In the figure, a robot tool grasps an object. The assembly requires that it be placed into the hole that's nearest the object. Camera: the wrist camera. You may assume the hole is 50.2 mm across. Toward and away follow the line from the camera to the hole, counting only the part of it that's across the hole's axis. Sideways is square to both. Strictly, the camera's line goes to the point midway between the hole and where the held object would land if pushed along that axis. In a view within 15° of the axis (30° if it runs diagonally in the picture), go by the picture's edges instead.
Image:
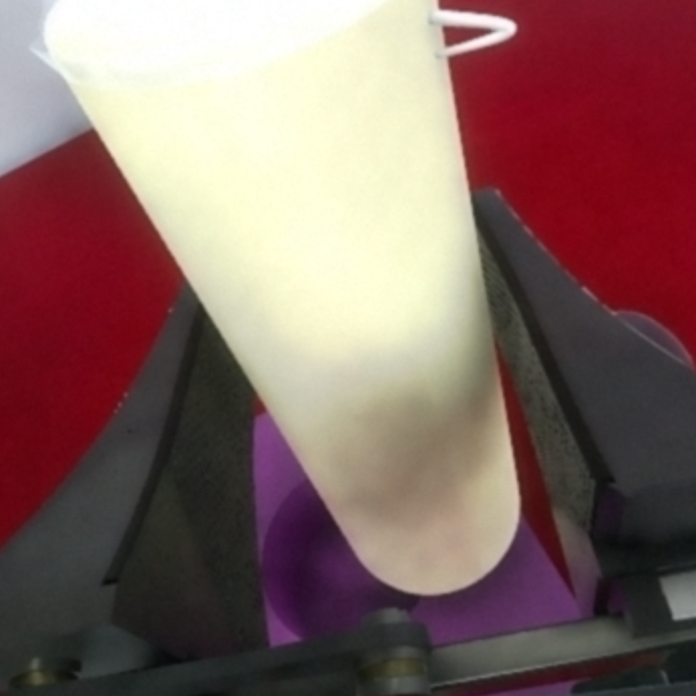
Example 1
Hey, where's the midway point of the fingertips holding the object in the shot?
(350, 253)
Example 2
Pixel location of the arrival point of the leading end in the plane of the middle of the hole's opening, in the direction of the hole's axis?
(433, 510)
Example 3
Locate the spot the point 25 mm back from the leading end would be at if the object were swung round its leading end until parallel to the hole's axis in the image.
(415, 467)
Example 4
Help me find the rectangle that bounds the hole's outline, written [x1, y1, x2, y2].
[261, 462, 433, 649]
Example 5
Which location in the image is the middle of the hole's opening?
(345, 547)
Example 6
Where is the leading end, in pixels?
(431, 504)
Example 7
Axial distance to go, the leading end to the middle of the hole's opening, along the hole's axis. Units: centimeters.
0.45 cm
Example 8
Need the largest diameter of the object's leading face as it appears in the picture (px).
175
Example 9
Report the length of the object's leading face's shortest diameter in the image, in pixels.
166
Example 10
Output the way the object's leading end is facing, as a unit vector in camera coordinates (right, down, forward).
[0.23, 0.71, 0.67]
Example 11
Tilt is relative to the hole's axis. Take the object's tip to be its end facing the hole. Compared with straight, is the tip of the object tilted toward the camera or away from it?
The tip is tilted 4° toward the camera.
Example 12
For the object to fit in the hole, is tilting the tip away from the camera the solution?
Yes
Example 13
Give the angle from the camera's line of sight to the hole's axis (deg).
23
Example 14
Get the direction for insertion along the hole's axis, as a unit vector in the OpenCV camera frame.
[0.23, 0.65, 0.73]
